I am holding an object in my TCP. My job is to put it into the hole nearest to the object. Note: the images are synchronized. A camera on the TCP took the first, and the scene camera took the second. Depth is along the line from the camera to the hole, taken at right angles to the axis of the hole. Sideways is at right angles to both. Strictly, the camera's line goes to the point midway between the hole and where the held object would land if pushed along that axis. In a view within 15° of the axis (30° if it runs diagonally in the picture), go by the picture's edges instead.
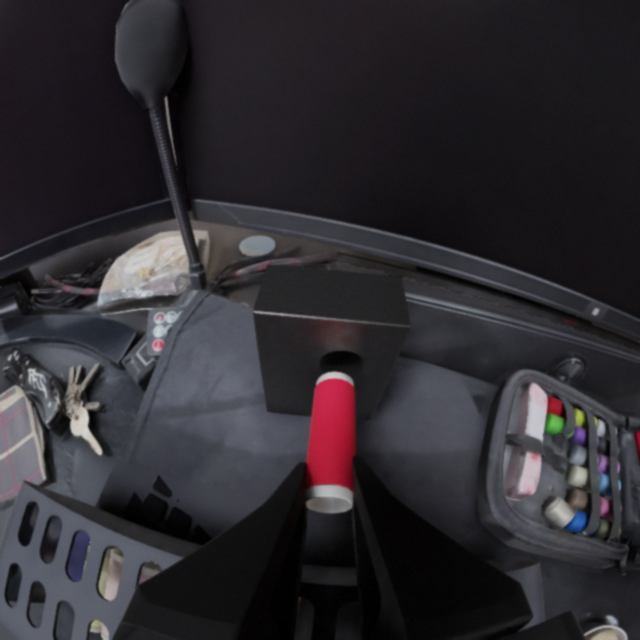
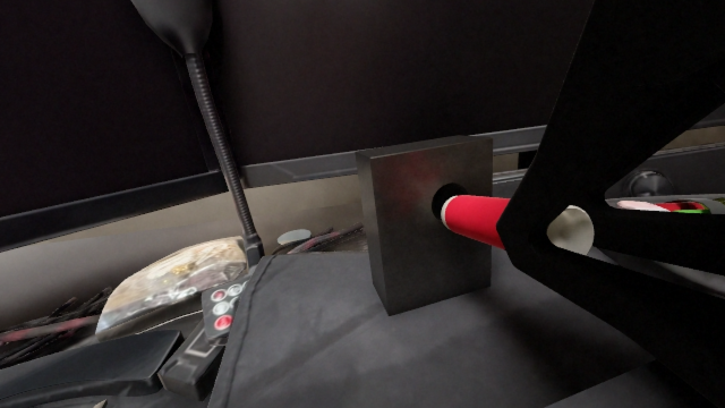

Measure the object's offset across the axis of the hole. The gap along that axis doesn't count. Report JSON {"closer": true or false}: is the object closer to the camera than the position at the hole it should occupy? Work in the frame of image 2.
{"closer": true}
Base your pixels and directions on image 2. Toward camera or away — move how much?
1.0 mm away from the camera.
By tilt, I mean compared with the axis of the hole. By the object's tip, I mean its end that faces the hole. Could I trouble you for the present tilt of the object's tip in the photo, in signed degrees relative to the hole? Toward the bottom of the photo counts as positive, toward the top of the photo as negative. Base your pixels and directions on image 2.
+9°
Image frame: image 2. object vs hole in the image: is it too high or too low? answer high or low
low
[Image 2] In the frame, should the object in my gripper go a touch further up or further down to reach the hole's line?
up
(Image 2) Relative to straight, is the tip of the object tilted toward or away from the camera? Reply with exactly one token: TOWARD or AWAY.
AWAY
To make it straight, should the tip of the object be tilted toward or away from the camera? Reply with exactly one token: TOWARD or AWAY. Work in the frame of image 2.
TOWARD
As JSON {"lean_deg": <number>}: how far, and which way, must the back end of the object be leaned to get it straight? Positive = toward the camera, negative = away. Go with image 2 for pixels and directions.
{"lean_deg": -7}
